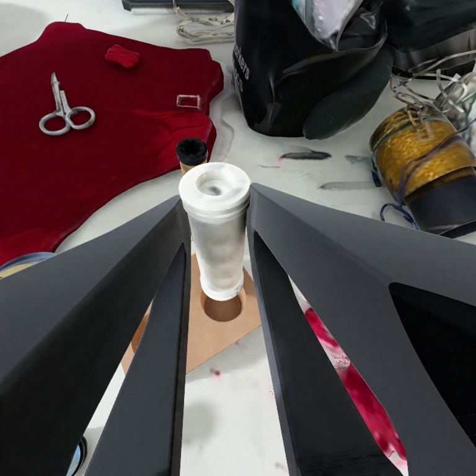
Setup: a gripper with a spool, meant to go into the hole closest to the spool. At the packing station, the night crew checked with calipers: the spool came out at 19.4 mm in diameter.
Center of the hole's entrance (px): [223, 297]
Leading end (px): [222, 281]
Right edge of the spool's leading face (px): [243, 281]
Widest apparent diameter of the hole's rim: 46 px
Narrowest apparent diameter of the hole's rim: 45 px
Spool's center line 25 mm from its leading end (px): [220, 250]
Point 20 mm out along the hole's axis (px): [223, 288]
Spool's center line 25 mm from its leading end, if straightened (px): [222, 263]
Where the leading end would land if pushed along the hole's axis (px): [222, 287]
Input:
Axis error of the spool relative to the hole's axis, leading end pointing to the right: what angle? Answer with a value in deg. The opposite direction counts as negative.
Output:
2
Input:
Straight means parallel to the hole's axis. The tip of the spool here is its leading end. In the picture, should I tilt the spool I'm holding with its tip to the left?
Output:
Yes
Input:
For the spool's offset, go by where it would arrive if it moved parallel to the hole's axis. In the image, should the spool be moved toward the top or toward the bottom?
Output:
Bottom
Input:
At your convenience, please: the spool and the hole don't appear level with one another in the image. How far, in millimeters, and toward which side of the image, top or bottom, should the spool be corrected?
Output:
Toward the bottom, 5.1 mm
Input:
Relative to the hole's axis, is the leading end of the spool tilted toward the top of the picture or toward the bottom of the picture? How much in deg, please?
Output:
Down, 12 deg
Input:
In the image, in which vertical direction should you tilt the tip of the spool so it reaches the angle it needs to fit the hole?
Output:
Up
